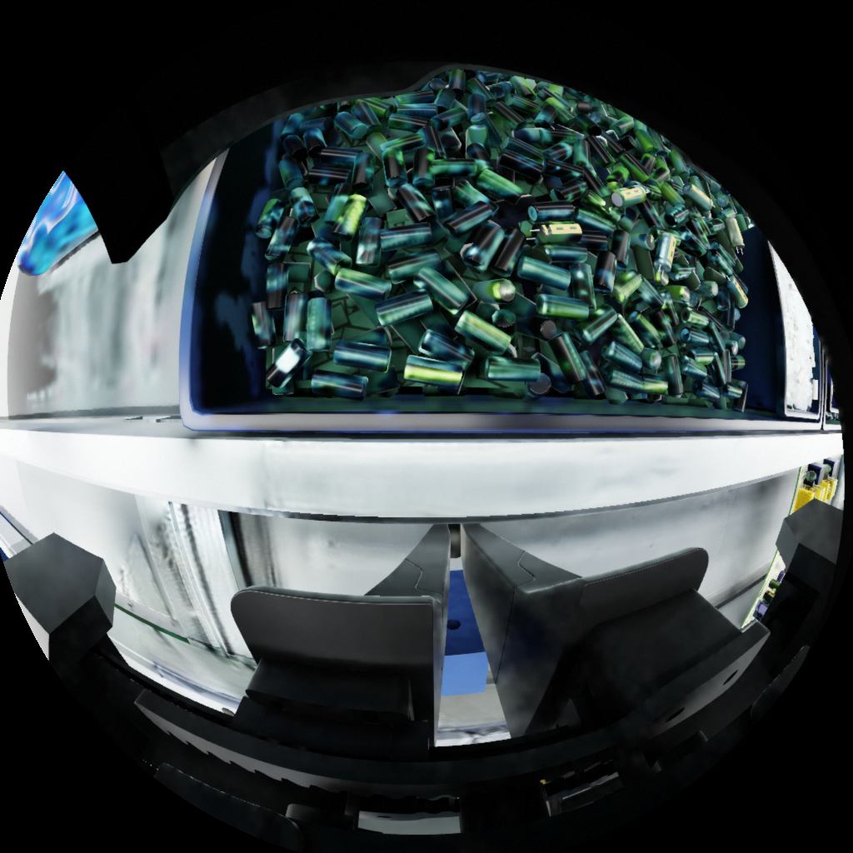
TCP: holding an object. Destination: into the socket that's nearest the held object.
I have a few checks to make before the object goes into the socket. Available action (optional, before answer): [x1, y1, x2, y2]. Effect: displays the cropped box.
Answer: [340, 520, 520, 700]
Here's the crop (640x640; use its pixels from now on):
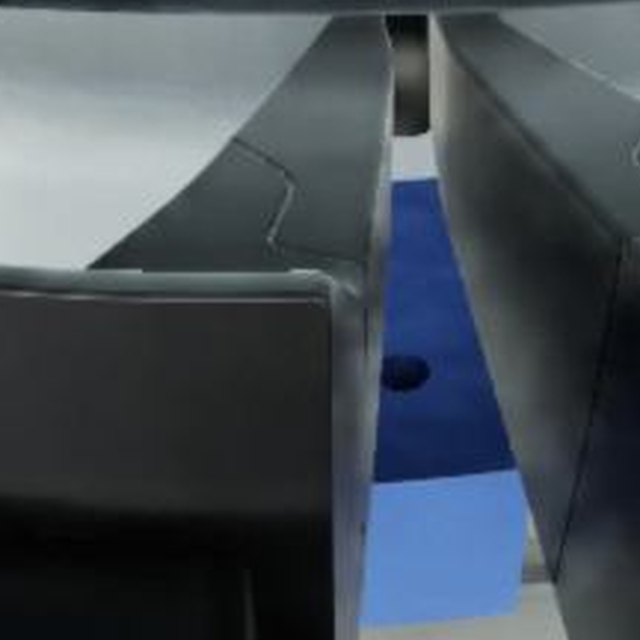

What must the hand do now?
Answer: Swing the object's rear end 15° closer to the camera, pivoting on its leading end. Shift the object 0.0048 m farther from the camera. Then slide it straight in.
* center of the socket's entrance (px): [401, 372]
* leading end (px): [406, 130]
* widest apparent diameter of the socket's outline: 57 px
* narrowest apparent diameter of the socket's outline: 37 px
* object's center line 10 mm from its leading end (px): [404, 35]
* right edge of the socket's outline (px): [430, 371]
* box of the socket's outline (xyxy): [373, 353, 429, 391]
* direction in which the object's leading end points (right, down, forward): [0.03, 0.99, -0.13]
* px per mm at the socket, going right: 8.3
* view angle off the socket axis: 45°
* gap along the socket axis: 0.0398 m
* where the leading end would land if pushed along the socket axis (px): [406, 399]
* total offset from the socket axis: 0.0048 m
